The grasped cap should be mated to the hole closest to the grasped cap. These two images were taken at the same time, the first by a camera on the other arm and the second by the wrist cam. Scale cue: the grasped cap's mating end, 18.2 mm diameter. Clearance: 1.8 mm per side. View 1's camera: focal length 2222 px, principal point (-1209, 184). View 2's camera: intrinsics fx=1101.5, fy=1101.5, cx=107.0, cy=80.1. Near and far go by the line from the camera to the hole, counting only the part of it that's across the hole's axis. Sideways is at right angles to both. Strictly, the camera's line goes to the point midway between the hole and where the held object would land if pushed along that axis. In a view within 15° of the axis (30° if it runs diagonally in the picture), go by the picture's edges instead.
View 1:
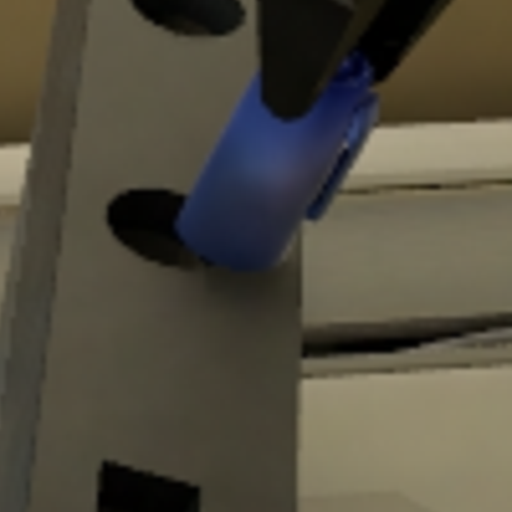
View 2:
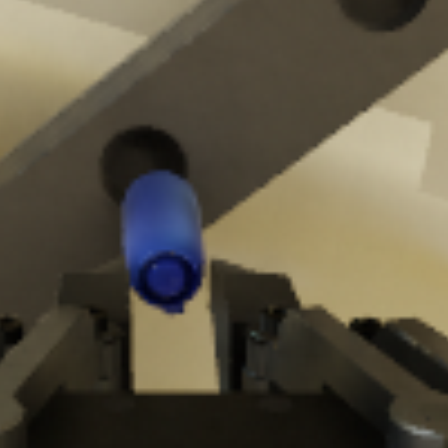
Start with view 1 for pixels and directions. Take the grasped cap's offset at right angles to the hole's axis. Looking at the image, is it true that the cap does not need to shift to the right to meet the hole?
Yes

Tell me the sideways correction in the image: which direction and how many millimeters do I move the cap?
Left, 10 mm

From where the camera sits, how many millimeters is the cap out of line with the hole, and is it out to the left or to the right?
10 mm, to the right
